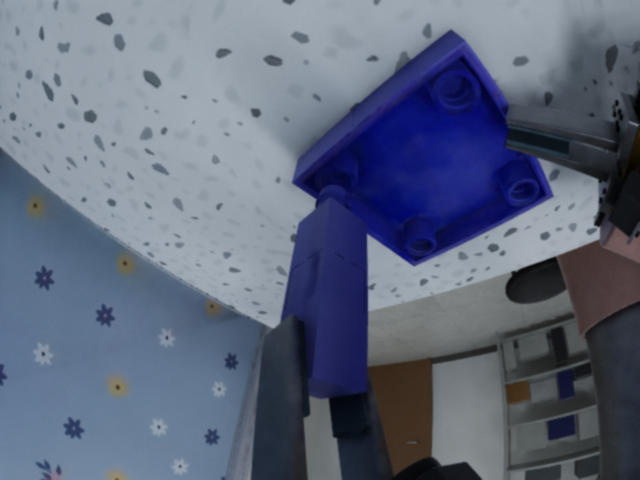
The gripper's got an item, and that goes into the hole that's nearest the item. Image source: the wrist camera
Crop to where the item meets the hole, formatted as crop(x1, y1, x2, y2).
crop(230, 50, 480, 300)
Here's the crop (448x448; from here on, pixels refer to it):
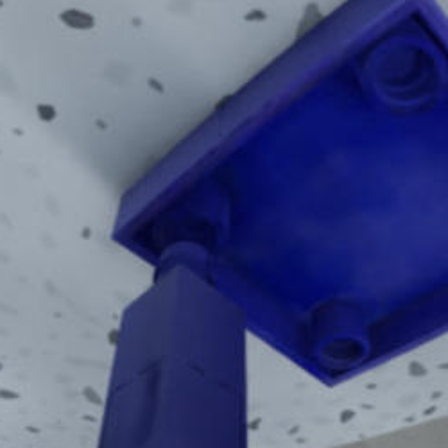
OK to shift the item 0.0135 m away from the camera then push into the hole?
Not yet. Tilt the item's back end 4° away from the camera, pivoting on its leading end. Then make that move, and slide it straight in.
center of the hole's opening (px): (190, 238)
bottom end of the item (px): (187, 262)
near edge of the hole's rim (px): (192, 215)
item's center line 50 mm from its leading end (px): (178, 365)
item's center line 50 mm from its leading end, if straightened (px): (175, 372)
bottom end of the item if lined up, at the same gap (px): (185, 286)
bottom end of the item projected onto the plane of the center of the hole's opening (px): (192, 214)
